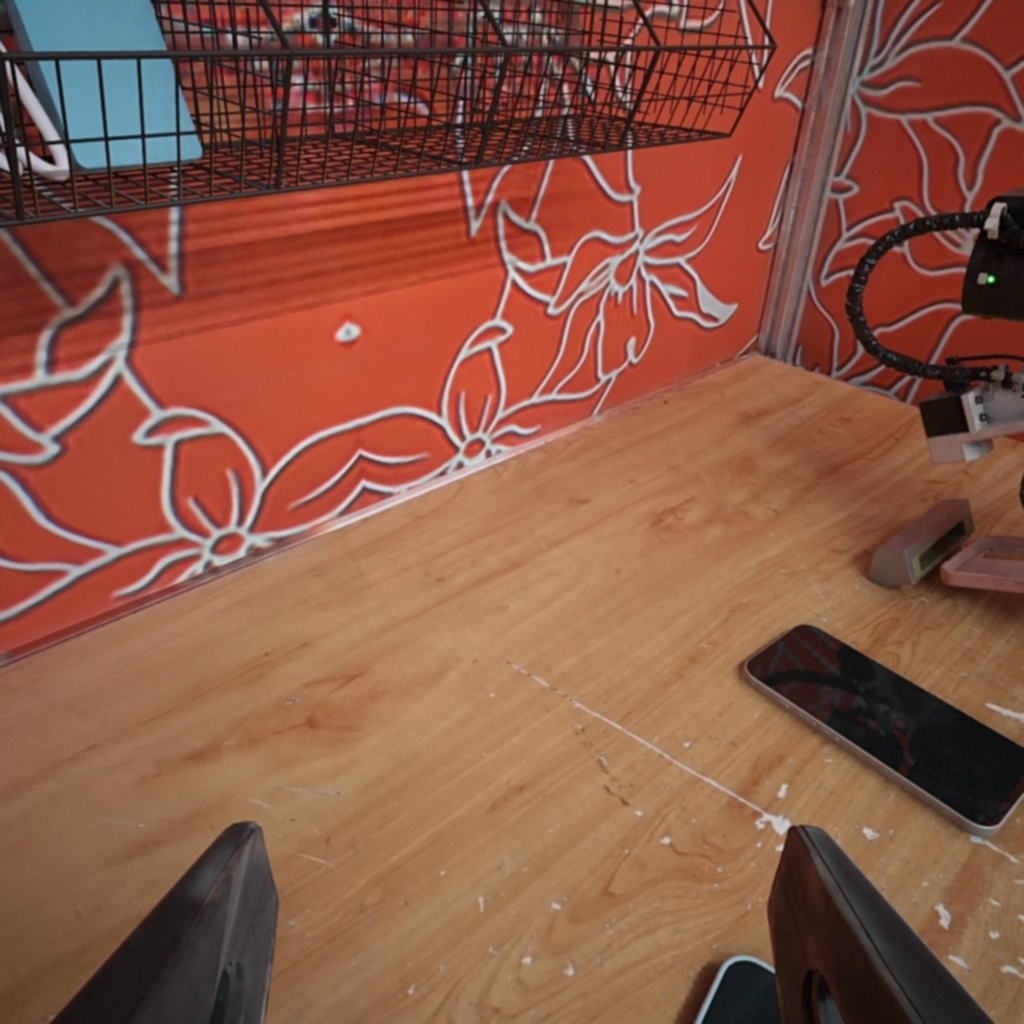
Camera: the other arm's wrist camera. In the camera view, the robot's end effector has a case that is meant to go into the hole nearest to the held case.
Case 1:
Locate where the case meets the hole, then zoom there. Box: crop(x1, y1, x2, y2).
crop(850, 450, 1020, 620)
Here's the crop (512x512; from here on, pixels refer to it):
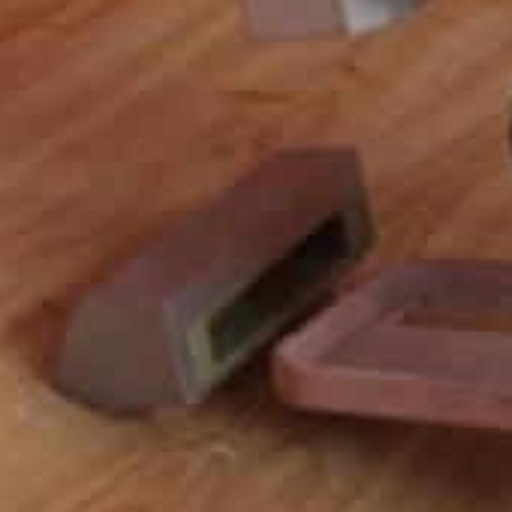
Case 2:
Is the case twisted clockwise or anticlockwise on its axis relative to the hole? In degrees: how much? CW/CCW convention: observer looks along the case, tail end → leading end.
1° clockwise
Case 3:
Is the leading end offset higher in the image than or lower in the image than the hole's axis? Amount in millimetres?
10 mm lower
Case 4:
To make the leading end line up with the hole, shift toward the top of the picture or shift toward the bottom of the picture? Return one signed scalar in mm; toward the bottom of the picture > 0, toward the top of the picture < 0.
-10
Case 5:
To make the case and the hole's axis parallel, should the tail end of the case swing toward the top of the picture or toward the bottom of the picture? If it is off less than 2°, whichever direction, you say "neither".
up
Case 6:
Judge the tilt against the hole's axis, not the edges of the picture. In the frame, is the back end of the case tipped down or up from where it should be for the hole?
down
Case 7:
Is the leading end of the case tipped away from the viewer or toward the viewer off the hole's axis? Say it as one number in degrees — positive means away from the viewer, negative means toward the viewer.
0
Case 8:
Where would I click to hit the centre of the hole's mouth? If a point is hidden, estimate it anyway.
[280, 285]
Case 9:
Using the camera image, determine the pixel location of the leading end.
[326, 325]
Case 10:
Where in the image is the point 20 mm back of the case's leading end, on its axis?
[418, 333]
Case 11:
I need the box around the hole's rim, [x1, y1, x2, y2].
[204, 208, 350, 367]
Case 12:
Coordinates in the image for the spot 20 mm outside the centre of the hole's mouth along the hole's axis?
[369, 283]
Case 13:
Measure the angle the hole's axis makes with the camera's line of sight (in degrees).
65
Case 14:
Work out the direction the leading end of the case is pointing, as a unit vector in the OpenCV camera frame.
[-0.61, -0.04, 0.79]
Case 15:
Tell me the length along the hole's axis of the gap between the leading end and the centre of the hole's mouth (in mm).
9
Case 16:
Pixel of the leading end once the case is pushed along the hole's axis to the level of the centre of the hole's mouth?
[285, 326]
